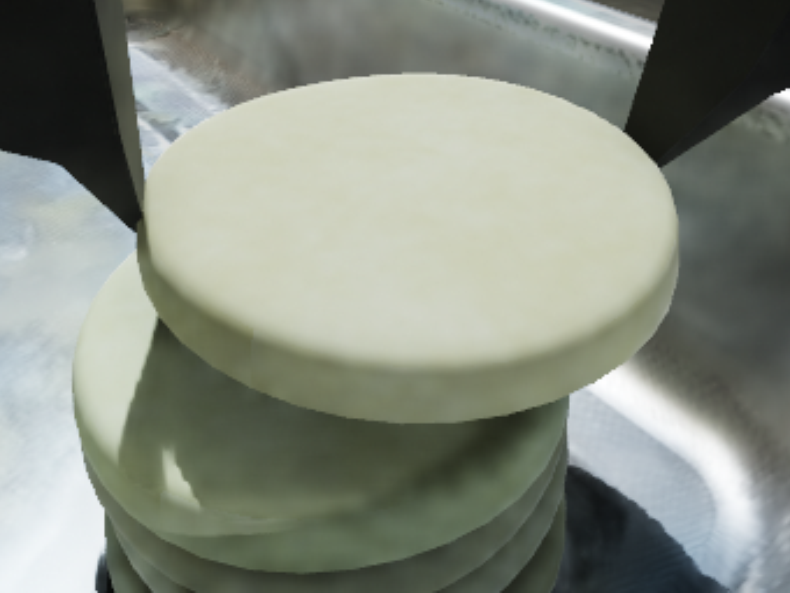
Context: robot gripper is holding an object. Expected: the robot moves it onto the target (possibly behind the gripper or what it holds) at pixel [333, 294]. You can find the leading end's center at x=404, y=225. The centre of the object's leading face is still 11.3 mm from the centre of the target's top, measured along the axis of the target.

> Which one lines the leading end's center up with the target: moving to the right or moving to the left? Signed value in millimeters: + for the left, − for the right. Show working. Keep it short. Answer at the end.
Leading end at x=404, y=225, target at x=333, y=294
Gap along the axis ≈ 11.3 mm
Pushed straight on, it lands at x=403, y=287
Its miss has a component of 70.6 px to the right
Scale that way ≈ 6.54 px/mm
Offset = 70.6 / 6.54 = 10.8 mm
So: +10.8

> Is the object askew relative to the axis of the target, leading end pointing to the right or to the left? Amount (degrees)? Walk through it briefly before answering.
Leading end at x=404, y=225
10 mm back along its center line: x=406, y=167
If it were straight, that would be at x=405, y=167
The difference has a component of 0.9 px to the right
At about 6.93 px/mm, that's 0.9 / 6.93 = 0.1 mm
Its top leans asin(0.1 / 10) = 1° that way, so its leading end points to the left
So: 1° left
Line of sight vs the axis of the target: 51°
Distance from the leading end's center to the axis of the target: 10.9 mm
